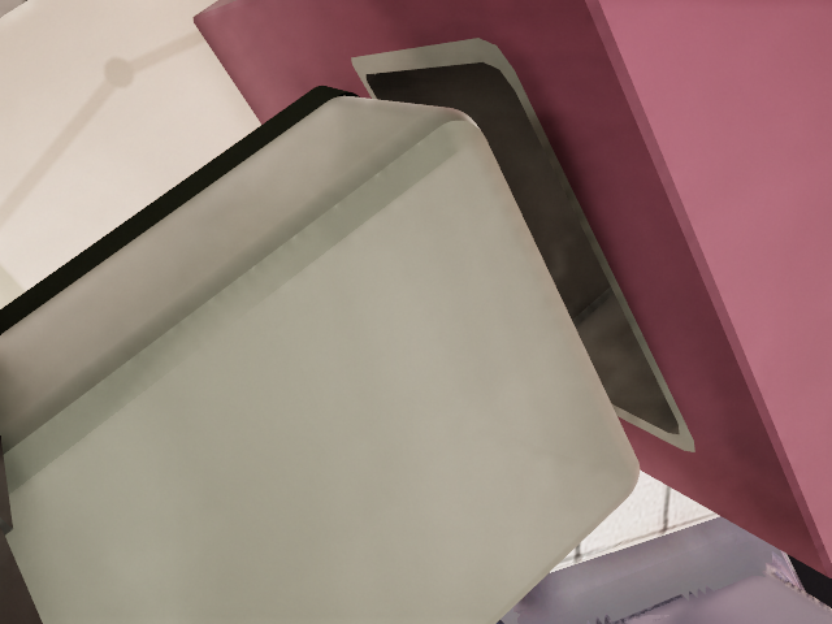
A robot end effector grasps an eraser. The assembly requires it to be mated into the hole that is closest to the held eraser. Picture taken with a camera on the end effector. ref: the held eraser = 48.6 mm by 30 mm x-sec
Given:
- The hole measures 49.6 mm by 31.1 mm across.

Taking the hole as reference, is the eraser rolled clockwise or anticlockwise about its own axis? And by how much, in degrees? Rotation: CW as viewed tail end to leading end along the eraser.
5 degrees clockwise
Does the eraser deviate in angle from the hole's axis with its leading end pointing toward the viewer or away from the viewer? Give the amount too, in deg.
1 degree toward
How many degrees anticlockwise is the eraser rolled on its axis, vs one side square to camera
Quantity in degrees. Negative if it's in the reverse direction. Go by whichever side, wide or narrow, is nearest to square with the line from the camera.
-34
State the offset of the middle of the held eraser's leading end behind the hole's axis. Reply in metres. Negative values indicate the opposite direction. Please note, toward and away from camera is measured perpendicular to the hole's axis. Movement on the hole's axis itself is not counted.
-0.0071
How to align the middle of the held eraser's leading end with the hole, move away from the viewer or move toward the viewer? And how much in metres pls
0.0071 m away
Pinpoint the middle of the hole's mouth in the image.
(520, 252)
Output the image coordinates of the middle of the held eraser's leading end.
(492, 276)
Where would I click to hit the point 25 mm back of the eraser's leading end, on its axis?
(310, 425)
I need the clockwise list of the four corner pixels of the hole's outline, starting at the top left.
(360, 70), (500, 61), (686, 441), (531, 365)
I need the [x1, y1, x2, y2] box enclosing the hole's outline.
[360, 61, 686, 441]
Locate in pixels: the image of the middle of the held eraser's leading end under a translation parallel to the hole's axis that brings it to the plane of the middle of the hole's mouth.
(538, 236)
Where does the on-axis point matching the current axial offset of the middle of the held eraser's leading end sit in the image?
(476, 288)
